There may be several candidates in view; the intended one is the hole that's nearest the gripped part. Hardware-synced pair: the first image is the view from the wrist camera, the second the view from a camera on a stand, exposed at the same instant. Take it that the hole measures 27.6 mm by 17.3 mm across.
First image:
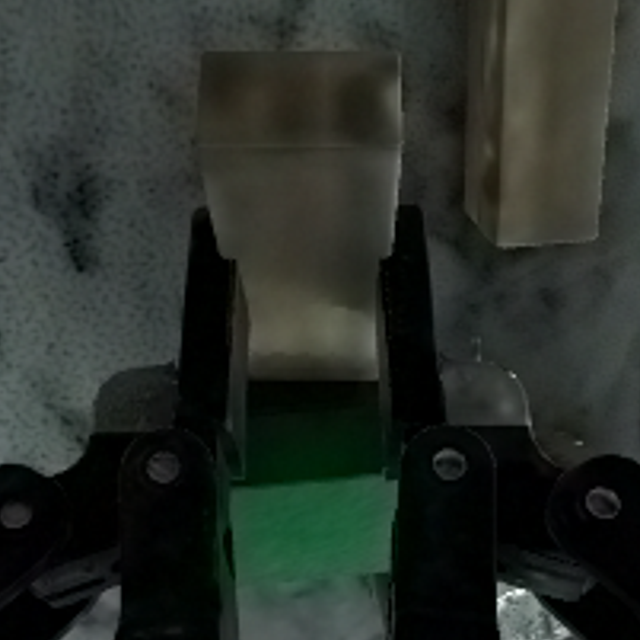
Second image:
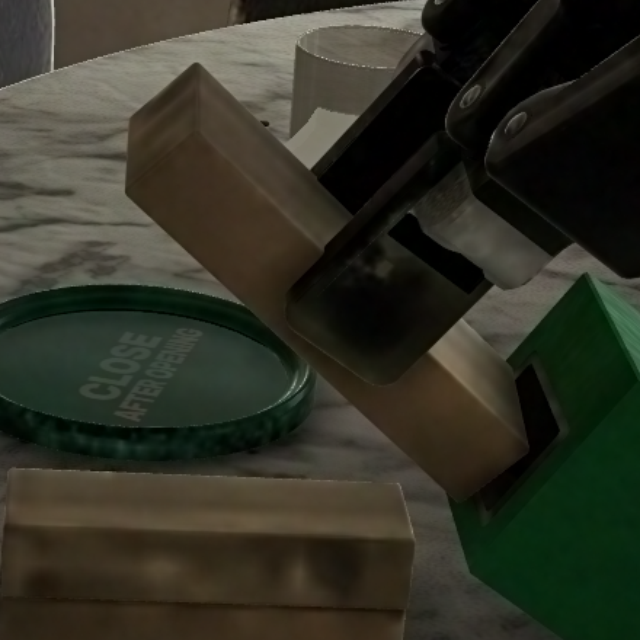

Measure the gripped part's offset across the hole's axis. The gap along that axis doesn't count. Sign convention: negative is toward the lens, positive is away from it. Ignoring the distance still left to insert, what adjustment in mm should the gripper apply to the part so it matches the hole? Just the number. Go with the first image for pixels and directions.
-3.1

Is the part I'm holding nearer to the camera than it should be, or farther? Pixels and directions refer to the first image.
It's farther than it should be.

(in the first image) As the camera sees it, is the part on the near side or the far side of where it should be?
the far side

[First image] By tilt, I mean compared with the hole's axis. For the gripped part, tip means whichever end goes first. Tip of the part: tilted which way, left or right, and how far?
3° to the right

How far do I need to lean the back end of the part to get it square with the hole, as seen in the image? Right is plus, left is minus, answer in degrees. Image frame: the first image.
3°

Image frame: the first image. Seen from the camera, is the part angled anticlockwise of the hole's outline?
No

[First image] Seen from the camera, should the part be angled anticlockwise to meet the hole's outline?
Yes

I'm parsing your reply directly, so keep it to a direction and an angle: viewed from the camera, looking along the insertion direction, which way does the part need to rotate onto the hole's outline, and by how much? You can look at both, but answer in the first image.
counterclockwise 8°

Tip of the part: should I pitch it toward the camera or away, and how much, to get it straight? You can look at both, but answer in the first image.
Toward, 9°

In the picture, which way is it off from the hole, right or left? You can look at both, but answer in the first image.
right
